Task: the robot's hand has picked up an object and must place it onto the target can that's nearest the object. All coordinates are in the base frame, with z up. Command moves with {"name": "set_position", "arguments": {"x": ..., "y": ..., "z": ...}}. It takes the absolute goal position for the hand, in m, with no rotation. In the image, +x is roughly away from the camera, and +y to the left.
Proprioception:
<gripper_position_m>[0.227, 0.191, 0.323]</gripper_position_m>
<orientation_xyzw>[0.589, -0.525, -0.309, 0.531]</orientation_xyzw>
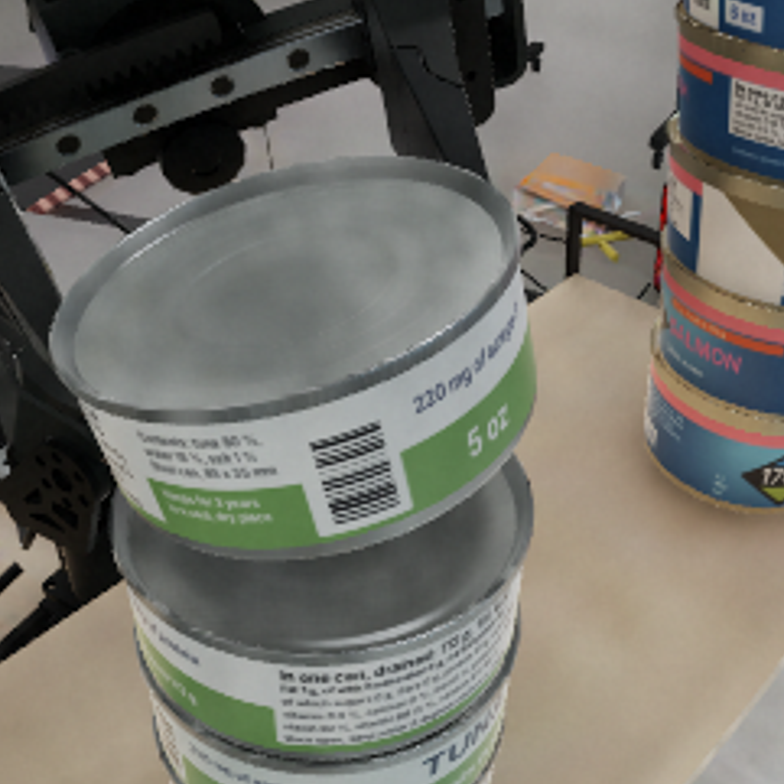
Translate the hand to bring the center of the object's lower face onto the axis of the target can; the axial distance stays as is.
{"name": "set_position", "arguments": {"x": 0.223, "y": 0.193, "z": 0.323}}
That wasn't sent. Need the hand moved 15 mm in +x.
{"name": "set_position", "arguments": {"x": 0.242, "y": 0.191, "z": 0.323}}
